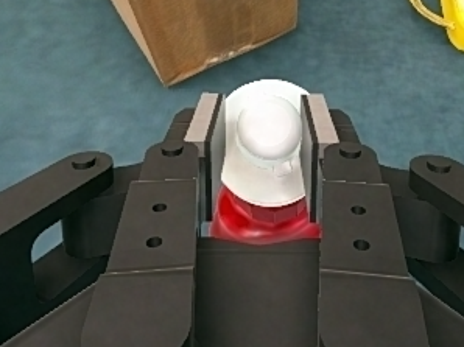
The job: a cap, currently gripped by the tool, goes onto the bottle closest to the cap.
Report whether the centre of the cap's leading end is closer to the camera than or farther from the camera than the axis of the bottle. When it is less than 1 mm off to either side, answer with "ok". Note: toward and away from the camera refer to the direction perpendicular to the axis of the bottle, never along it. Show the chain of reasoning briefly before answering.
Lower end at (270, 146), bottle at (272, 168)
Gap along the axis ≈ 28.0 mm
Pushed straight on, it lands at (271, 177)
Its miss has a component of 9.3 px closer to the camera
Scale that way ≈ 2.32 px/mm
Offset = 9.3 / 2.32 = 4.0 mm
Answer: closer

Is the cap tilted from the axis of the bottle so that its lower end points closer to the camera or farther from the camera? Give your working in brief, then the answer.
If it were straight, the cap would be seen about 26° from end-on
It's seen about 10° from end-on
Its tail end leans 26 - 10 = 16° closer to the camera, so its lower end points farther from the camera
Answer: farther
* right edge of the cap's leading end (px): (328, 144)
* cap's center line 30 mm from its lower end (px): (269, 128)
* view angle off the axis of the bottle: 24°
